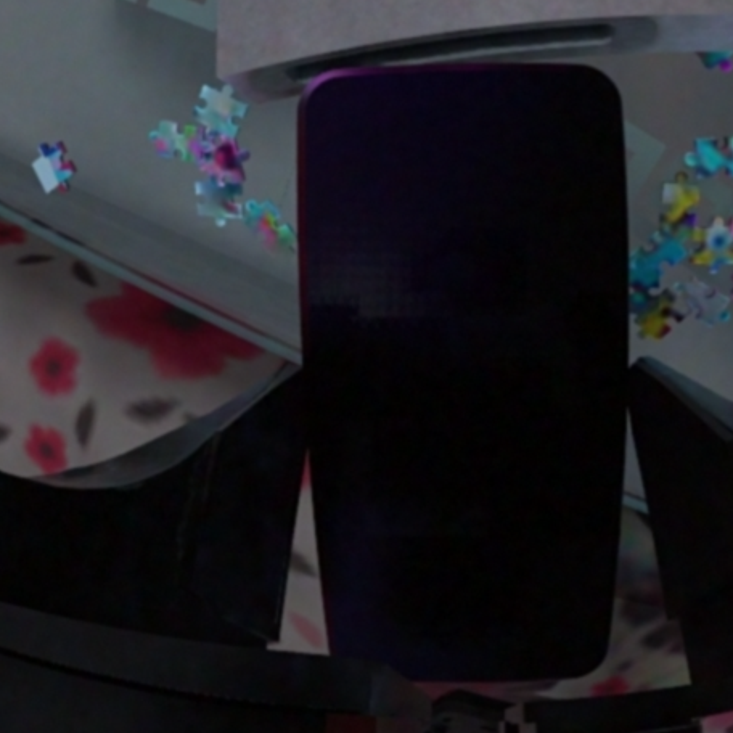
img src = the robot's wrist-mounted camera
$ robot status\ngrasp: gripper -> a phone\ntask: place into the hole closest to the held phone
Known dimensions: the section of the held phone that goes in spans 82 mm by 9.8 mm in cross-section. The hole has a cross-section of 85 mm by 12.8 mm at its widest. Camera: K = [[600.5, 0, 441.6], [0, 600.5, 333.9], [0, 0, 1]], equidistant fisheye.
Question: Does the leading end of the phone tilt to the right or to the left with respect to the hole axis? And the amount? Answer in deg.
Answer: Right, 4°

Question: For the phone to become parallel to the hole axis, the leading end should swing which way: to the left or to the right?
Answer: Left

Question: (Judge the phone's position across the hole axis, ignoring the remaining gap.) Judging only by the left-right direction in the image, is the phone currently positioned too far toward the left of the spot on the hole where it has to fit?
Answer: No

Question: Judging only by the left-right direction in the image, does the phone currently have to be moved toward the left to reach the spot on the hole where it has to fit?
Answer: Yes

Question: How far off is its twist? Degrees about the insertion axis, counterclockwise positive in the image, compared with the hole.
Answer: -7

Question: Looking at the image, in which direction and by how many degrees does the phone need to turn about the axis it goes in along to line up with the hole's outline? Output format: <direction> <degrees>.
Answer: counterclockwise 7

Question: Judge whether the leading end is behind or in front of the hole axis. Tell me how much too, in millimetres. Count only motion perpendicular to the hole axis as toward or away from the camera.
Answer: Behind, 1.3 mm

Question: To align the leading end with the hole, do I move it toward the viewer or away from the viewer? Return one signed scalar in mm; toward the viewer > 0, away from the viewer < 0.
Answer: 1.3

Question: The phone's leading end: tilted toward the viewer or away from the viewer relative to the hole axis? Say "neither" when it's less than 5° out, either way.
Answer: neither

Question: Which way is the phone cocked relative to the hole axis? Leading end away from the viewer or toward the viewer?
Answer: Toward

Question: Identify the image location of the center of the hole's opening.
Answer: (447, 49)

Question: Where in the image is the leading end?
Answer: (459, 65)

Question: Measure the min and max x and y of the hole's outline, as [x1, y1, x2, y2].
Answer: [285, 25, 613, 83]

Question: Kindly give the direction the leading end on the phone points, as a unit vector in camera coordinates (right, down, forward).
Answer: [-0.02, -0.99, -0.10]

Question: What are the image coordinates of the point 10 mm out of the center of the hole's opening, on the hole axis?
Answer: (451, 85)

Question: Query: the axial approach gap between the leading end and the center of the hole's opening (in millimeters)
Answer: 4.2 mm

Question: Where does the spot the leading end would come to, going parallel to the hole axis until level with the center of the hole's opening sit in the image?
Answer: (457, 50)

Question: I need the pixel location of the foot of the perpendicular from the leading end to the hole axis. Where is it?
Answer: (449, 64)

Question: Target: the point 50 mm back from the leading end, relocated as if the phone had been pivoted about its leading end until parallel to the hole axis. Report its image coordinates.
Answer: (479, 259)
